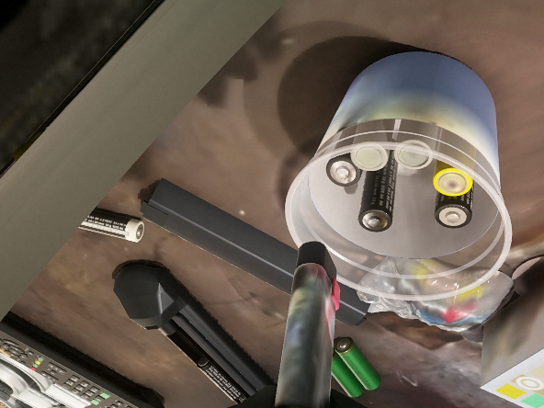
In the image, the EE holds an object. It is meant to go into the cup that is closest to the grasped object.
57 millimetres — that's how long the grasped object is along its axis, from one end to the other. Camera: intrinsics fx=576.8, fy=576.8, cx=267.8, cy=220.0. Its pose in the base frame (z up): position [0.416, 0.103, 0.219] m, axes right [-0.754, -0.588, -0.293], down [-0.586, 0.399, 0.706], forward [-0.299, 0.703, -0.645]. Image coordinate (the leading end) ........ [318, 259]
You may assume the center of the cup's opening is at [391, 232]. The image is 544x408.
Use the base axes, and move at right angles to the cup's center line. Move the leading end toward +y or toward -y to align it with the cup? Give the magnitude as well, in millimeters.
2.1 mm +y

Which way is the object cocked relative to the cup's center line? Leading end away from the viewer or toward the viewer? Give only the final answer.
away

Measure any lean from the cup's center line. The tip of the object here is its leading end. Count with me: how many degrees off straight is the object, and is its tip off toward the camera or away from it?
8 degrees, away from the camera.

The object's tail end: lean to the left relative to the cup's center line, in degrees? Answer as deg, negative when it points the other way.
-9

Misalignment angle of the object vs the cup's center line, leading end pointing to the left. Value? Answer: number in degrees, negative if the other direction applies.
9

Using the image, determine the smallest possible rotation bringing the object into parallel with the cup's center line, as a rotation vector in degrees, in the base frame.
[-12, 2, 0]

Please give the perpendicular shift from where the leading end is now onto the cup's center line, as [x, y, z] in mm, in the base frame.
[-27.5, 2.1, 0.0]

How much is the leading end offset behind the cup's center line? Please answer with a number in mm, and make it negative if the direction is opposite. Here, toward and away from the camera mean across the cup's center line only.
-17.5

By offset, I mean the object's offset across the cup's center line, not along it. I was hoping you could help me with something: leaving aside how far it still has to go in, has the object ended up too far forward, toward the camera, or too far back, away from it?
forward

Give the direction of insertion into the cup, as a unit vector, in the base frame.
[0.00, 0.00, -1.00]

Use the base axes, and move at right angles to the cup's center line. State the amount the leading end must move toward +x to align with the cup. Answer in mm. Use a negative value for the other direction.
-27.5
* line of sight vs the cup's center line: 47°
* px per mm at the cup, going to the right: 2.8
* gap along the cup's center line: 35.2 mm
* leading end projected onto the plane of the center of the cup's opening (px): [341, 184]
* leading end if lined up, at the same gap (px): [374, 309]
